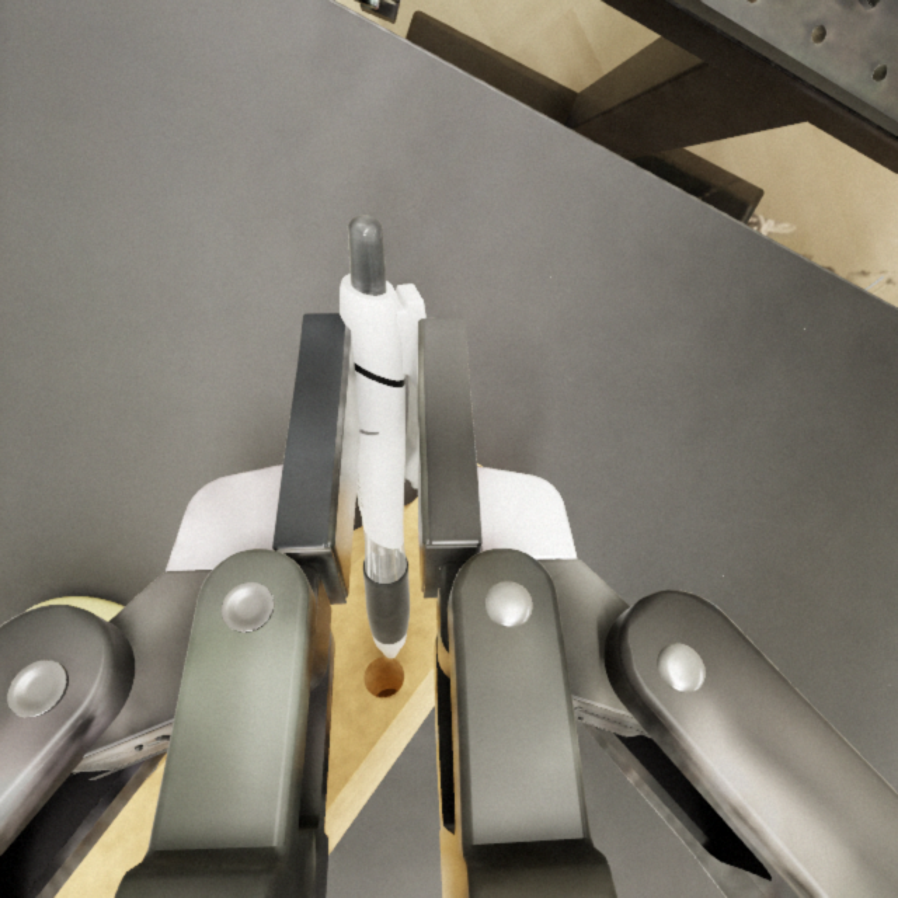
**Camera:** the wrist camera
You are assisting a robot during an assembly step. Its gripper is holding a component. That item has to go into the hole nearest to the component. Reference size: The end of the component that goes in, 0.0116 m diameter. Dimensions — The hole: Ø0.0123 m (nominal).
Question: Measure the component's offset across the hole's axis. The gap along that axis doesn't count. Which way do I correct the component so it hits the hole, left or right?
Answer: left

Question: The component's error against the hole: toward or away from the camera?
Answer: Away
